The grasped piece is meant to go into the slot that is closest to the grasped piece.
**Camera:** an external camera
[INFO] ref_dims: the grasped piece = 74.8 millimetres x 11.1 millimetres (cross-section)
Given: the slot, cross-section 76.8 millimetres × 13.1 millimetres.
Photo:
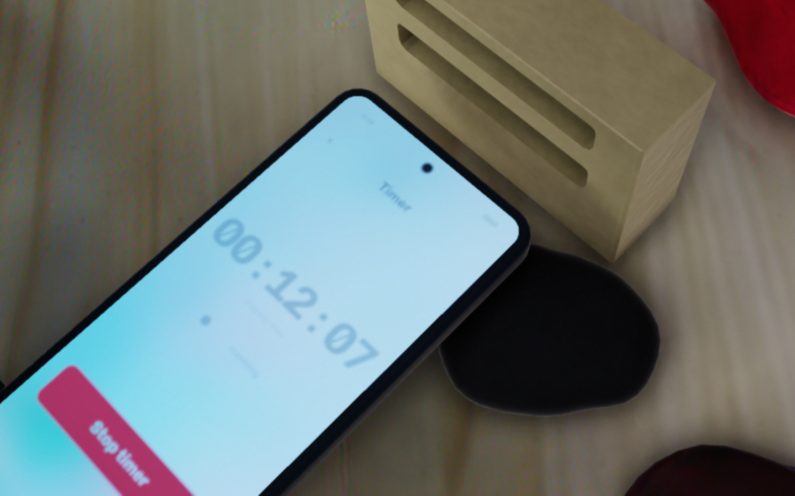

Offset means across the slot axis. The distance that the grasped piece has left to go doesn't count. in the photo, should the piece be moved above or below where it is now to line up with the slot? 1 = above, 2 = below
1

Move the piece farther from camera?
Yes
